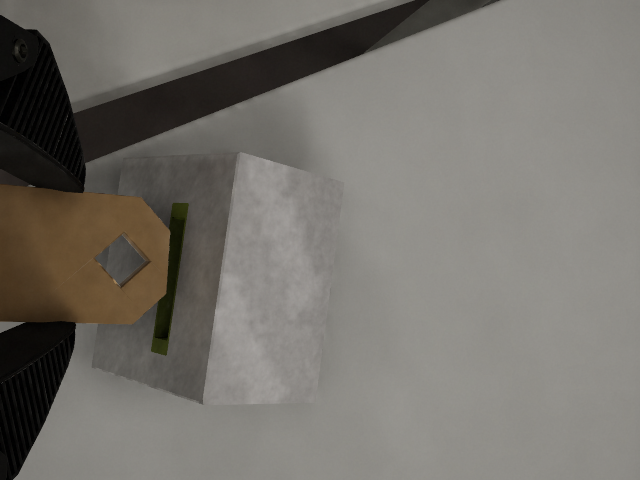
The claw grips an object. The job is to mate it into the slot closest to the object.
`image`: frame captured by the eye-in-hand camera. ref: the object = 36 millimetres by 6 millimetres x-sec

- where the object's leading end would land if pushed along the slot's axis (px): (180, 264)
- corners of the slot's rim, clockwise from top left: (172, 216), (185, 217), (167, 340), (154, 337)
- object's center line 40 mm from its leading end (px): (18, 253)
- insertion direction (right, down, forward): [0.68, 0.14, 0.72]

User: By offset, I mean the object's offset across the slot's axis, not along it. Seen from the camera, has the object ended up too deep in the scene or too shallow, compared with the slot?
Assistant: Too shallow
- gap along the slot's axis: 5.2 mm

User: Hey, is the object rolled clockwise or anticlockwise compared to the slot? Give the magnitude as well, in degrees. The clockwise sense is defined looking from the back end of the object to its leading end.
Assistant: anticlockwise, 1.6 deg
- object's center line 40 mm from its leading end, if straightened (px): (34, 243)

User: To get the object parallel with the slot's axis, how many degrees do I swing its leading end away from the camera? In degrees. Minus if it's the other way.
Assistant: 20.9
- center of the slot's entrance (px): (169, 277)
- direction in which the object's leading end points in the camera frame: [0.90, 0.07, 0.43]

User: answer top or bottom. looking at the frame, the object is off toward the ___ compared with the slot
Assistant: top

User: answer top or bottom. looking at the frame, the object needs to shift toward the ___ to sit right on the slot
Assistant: bottom

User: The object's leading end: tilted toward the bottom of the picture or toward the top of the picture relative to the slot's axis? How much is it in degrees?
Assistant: up, 4.4 deg
